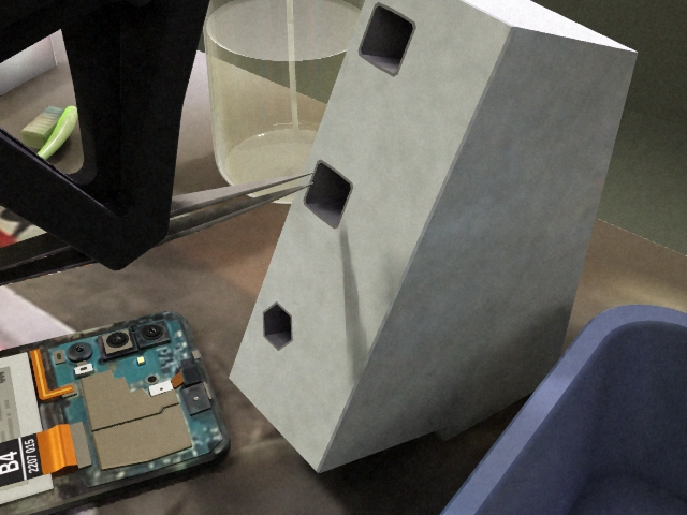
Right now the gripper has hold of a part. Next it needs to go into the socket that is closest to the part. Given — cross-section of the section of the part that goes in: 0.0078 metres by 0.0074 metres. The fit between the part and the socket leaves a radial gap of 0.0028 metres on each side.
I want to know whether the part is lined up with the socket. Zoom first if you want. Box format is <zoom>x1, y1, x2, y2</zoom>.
<zoom>190, 60, 380, 250</zoom>
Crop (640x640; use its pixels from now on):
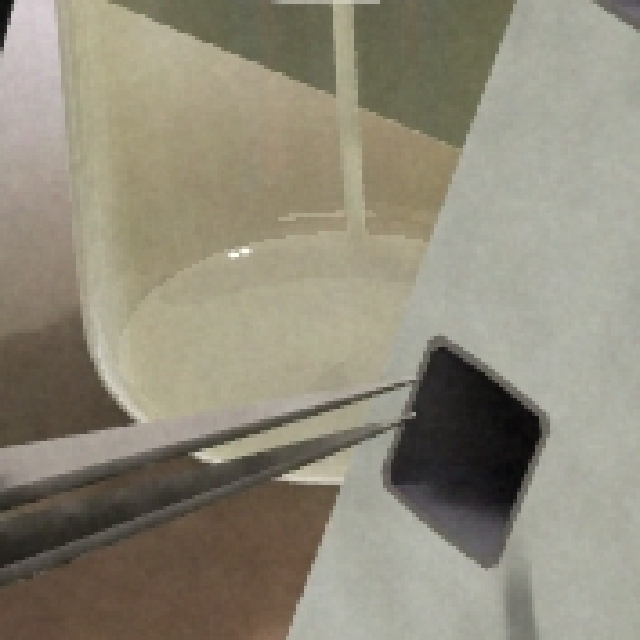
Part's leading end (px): [415, 397]
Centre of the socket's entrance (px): [463, 451]
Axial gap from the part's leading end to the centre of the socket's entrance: 7.2 mm
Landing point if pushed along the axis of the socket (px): [480, 396]
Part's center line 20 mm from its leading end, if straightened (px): [215, 401]

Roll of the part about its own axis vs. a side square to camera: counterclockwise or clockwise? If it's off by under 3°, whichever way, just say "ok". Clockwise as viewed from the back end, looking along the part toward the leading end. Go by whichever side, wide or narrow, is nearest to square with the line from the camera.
Clockwise

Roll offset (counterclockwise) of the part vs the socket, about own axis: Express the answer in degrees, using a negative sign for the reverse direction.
12

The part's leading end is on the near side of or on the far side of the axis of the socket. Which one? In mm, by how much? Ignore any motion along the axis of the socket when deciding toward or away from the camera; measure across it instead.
2.1 mm to the near side

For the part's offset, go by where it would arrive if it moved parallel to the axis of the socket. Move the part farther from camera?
Yes

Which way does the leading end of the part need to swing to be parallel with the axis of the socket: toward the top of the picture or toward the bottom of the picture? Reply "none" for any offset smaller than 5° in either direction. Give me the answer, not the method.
Down

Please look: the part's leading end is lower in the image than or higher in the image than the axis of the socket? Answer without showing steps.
Higher

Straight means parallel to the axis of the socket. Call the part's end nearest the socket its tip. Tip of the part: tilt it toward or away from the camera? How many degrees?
Away, 6°

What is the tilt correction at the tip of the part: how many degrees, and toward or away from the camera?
6° away from the camera
